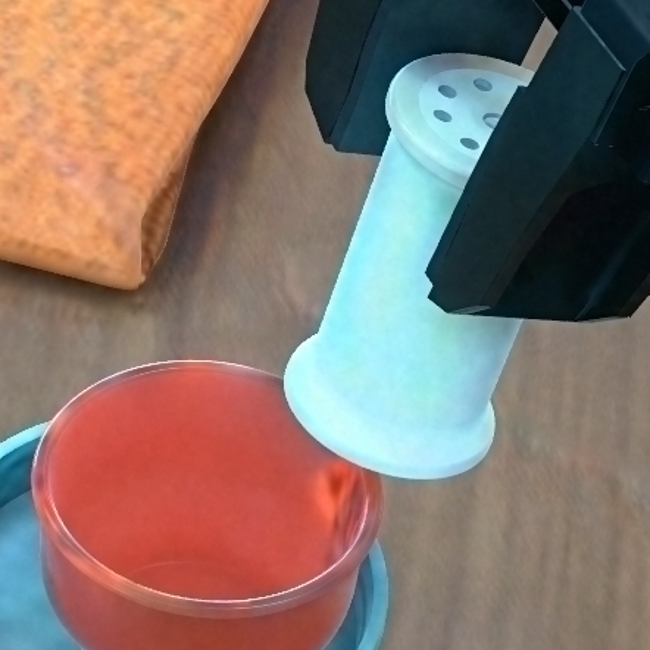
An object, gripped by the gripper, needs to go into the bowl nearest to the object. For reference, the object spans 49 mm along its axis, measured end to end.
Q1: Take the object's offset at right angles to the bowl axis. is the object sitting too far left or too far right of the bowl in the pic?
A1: too far right
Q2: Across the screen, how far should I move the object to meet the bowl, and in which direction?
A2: 22.2 mm to the left
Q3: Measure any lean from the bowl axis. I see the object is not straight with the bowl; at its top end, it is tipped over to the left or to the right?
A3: It is tipped to the right.
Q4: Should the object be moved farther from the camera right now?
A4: No
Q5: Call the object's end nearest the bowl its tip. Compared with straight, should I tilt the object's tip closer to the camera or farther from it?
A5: Farther from the camera.
